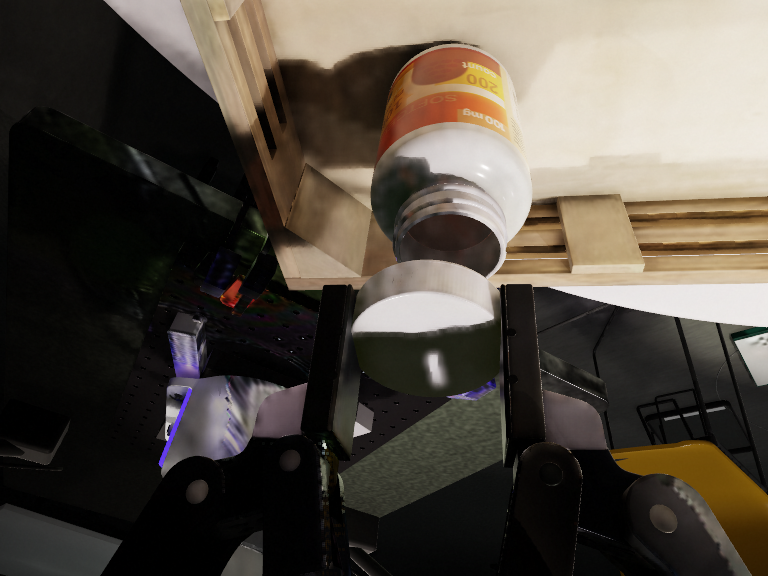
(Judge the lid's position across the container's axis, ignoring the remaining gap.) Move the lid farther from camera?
Yes
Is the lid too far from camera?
No
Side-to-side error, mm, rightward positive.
-5 mm
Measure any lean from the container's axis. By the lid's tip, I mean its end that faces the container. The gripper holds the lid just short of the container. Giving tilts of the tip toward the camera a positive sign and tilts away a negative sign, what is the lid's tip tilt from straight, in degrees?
-4°
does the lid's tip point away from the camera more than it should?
yes
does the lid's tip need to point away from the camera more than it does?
no
